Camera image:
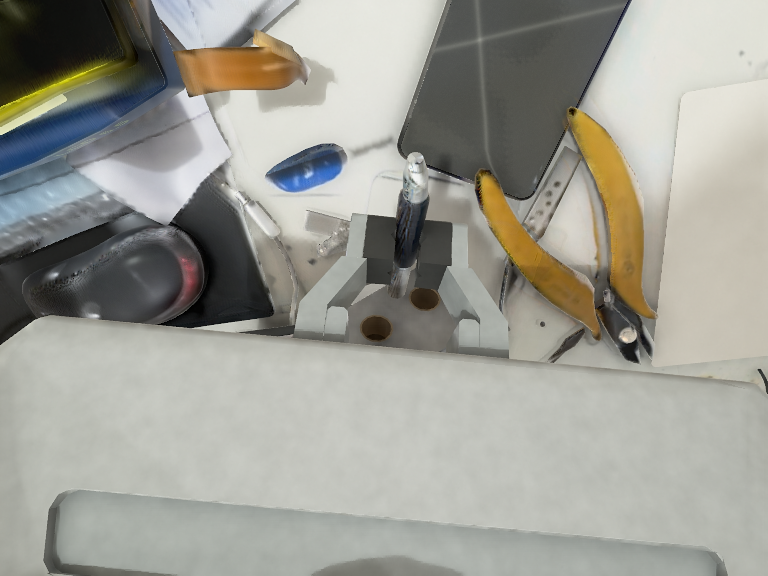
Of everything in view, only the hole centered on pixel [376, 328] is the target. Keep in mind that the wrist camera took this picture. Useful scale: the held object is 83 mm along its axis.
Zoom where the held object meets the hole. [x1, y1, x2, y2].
[320, 220, 480, 380]
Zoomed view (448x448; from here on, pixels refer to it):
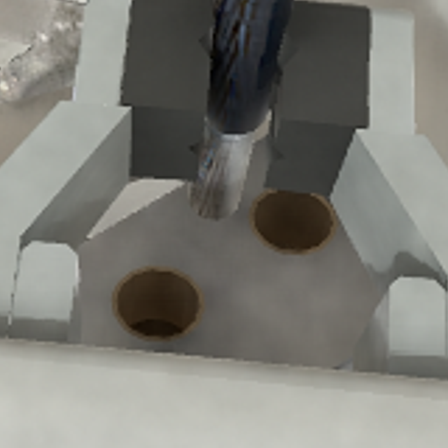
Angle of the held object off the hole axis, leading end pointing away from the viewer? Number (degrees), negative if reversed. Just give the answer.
8.6
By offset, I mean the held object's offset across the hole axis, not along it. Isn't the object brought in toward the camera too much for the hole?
No
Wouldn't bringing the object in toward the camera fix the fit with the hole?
Yes
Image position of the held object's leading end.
(213, 200)
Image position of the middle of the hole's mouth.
(158, 302)
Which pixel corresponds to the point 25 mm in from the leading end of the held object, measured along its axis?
(224, 123)
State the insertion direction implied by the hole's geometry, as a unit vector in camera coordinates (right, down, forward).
[-0.05, 0.55, 0.84]
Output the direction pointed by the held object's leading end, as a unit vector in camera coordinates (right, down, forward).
[-0.03, 0.42, 0.91]
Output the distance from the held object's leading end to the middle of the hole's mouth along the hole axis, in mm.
14.0
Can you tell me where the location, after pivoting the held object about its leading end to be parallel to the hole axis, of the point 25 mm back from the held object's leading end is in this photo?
(225, 100)
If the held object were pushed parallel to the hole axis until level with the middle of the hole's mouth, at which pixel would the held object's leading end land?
(207, 247)
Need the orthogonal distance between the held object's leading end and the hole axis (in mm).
12.9
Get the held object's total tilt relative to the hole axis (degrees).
8.6
